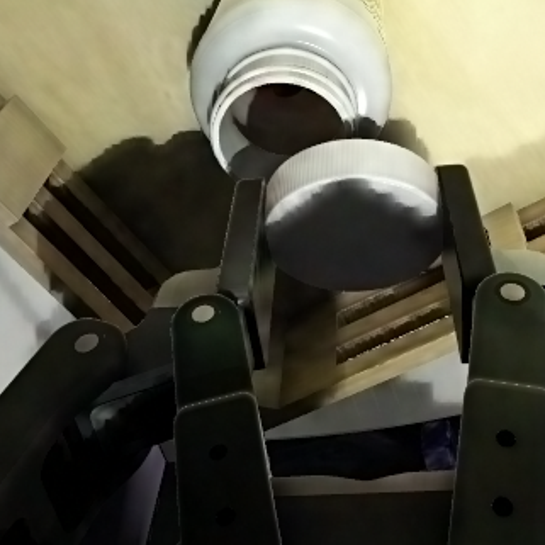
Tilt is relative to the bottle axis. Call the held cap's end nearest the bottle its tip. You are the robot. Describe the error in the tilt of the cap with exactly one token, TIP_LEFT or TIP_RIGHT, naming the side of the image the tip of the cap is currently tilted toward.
TIP_LEFT
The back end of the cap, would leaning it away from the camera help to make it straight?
No
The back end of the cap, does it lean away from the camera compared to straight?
Yes
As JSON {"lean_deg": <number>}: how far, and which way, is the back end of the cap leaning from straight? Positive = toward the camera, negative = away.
{"lean_deg": -14}
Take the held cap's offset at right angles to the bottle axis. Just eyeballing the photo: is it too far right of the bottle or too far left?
It's too far right.
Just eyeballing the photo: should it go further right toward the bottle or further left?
It should go further left.
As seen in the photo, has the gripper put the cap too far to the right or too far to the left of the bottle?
It has put it too far to the right.
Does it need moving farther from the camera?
No.
